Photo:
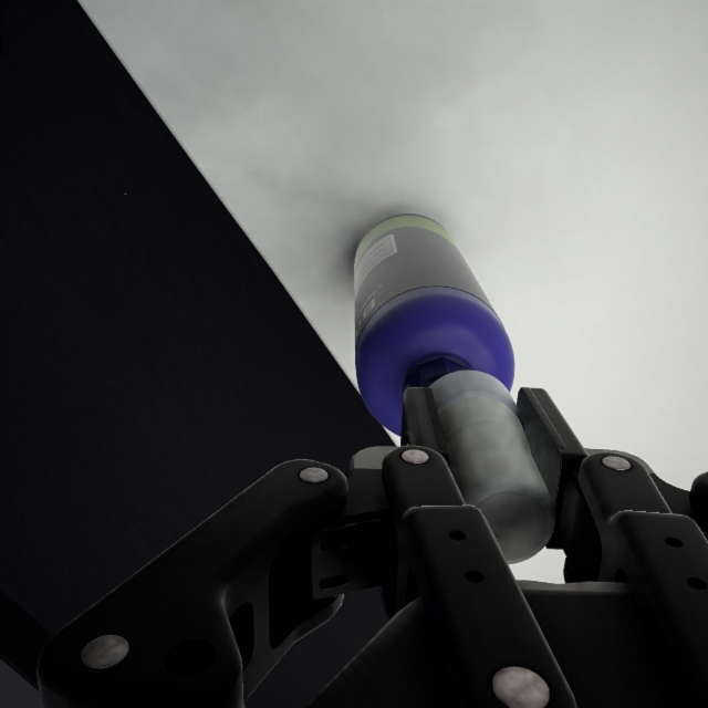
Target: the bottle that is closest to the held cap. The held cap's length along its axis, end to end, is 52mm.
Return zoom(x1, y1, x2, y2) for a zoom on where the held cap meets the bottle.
zoom(280, 280, 590, 590)
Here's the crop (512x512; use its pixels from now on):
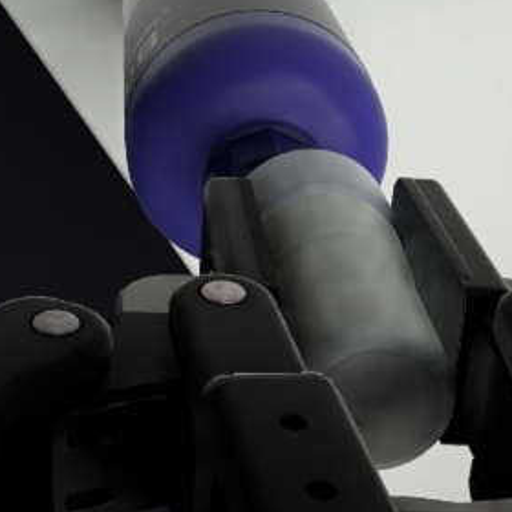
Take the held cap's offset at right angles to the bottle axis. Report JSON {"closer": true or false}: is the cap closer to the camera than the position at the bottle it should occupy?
{"closer": true}
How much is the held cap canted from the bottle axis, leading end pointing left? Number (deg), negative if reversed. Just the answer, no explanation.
1.2
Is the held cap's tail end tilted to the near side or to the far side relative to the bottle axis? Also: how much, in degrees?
3.2 degrees to the near side
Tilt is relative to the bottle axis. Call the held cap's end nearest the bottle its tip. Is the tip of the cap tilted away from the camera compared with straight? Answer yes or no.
yes
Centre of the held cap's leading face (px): [306, 223]
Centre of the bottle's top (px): [272, 205]
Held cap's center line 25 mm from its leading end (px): [335, 298]
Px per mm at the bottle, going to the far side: 5.3
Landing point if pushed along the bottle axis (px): [292, 181]
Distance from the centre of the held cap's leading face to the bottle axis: 6 mm
